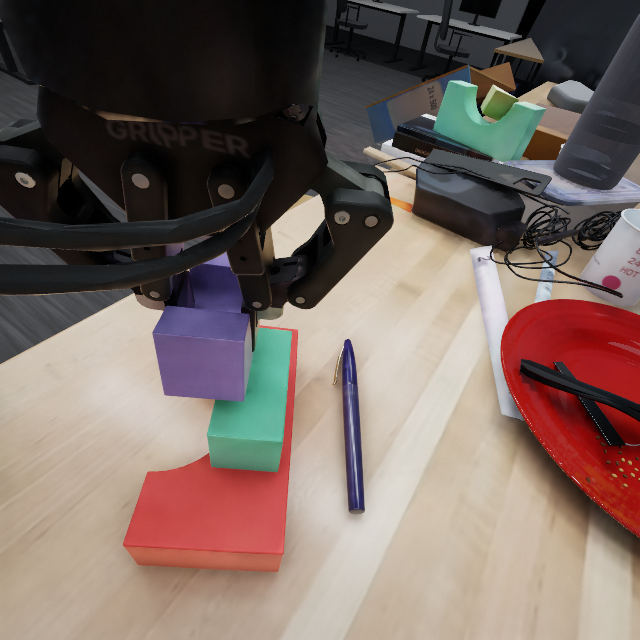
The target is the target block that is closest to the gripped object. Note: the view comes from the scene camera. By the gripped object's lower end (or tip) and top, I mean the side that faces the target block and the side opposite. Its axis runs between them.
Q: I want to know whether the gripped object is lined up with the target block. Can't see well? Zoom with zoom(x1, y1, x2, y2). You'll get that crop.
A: zoom(70, 200, 370, 500)
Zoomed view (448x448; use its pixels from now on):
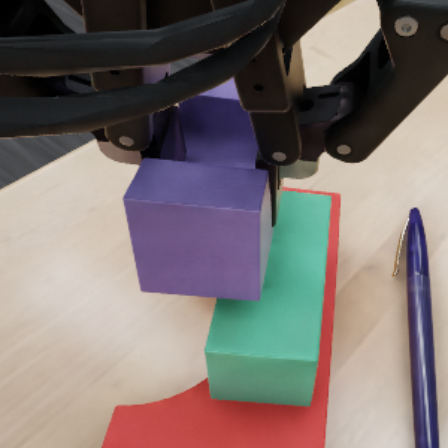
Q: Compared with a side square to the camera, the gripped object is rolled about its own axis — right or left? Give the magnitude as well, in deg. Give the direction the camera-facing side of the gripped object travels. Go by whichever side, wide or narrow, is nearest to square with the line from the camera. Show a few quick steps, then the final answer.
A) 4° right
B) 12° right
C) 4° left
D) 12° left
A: Across its lower end, its midline runs from [172, 212] to [275, 221]
Square to the camera, that would run from [170, 219] to [275, 214]
So it's rolled about 12° left
Answer: D
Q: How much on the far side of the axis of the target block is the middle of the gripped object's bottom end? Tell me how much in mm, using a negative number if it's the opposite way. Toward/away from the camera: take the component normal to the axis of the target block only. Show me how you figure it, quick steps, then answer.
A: Lower end at [224, 217], target block at [276, 261]
Gap along the axis ≈ 9.2 mm
Pushed straight on, it lands at [225, 233]
Its miss has a component of 30.9 px away from the camera
Scale that way ≈ 2.11 px/mm
Offset = 30.9 / 2.11 = 14.6 mm
Answer: 14.6
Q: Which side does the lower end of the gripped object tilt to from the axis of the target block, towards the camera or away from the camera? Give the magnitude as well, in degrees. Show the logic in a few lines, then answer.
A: Lower end at [224, 217]
30 mm back along its center line: [222, 151]
If it were straight, that would be at [220, 157]
The difference has a component of 6.5 px away from the camera
At about 2.02 px/mm, that's 6.5 / 2.02 = 3.2 mm
Its top leans asin(3.2 / 30) = 6° that way, so its lower end points towards the camera
Answer: towards, 6°
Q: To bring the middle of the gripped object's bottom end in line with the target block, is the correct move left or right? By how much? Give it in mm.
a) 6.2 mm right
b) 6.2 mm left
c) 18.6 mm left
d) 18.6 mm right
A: d
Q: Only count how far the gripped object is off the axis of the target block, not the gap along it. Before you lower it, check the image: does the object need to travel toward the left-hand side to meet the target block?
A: No
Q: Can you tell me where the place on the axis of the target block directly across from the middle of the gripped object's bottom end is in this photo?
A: [277, 246]
